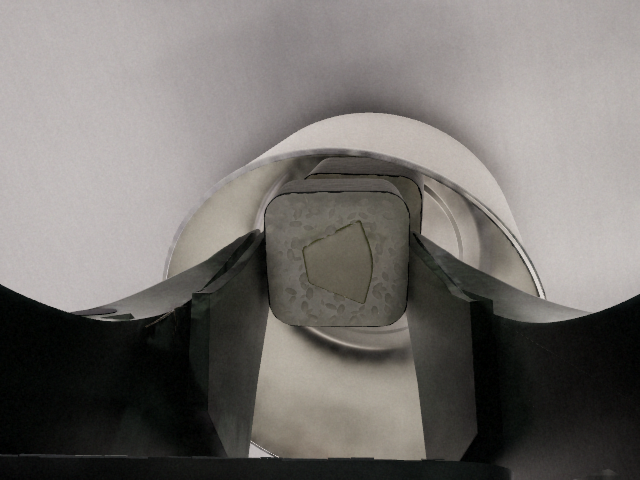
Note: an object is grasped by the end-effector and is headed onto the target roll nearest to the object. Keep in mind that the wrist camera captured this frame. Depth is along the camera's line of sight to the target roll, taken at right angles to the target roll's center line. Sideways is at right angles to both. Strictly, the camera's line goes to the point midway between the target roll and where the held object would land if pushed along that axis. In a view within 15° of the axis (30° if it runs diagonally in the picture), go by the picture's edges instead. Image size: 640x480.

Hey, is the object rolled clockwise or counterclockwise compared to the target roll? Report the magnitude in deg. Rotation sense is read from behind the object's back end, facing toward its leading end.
Counterclockwise, 1°

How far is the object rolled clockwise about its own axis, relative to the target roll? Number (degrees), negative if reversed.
-1

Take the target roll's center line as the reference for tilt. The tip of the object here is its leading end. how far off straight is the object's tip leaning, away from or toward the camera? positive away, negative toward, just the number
+10°

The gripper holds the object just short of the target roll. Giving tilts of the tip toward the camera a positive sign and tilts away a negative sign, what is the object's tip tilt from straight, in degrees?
-10°

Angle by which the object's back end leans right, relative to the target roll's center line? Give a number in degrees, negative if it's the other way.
7

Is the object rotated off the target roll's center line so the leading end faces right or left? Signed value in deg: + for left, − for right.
7

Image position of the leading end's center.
[338, 239]

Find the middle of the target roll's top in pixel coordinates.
[357, 234]

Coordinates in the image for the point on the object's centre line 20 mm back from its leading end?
[337, 259]

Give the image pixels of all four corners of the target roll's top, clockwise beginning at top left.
[295, 172], [423, 176], [416, 293], [301, 283]

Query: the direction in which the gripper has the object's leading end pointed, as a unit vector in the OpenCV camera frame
[0.06, -0.29, 0.96]

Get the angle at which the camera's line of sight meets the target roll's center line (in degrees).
24°

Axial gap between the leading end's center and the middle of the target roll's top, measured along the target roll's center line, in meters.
0.0064 m

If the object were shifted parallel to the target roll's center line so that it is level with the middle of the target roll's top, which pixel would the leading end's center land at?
[341, 232]

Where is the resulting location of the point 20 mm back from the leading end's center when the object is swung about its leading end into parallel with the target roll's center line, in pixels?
[324, 265]
